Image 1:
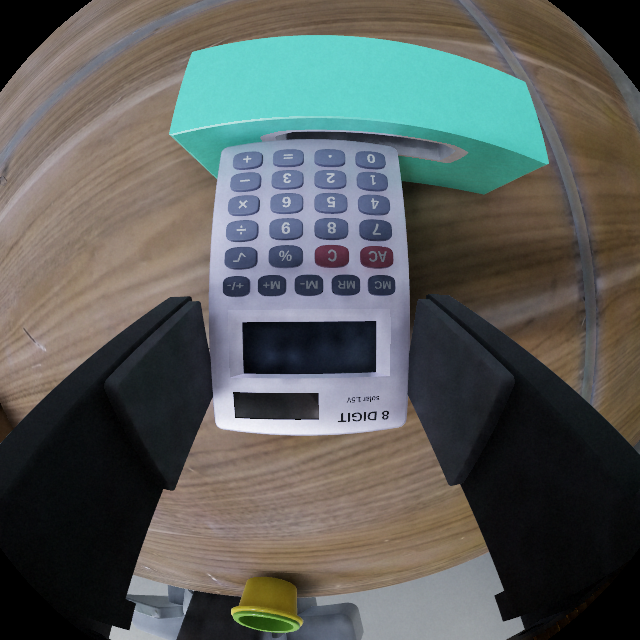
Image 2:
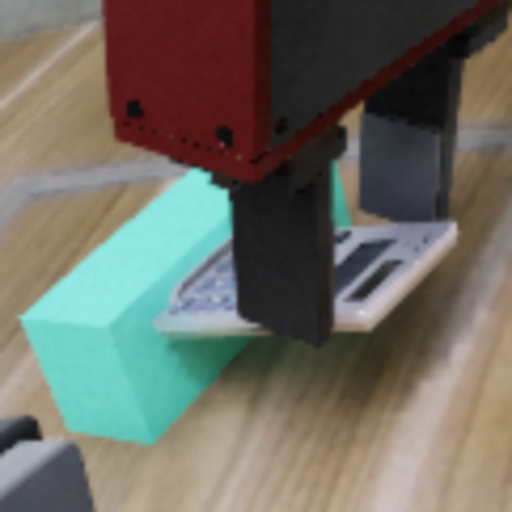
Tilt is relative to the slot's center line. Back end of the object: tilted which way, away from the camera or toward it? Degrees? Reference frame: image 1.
Toward the camera, 8°

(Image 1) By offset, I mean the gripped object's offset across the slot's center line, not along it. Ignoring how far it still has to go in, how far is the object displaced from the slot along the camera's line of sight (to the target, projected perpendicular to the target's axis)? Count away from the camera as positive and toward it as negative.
-2.1 mm

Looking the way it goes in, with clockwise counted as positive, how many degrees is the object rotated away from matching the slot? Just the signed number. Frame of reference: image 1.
+2

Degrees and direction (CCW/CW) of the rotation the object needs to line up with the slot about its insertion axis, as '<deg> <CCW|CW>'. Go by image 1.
2 CCW

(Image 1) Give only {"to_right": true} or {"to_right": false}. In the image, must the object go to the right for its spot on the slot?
{"to_right": true}

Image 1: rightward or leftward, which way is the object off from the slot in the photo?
leftward

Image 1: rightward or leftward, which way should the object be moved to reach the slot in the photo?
rightward
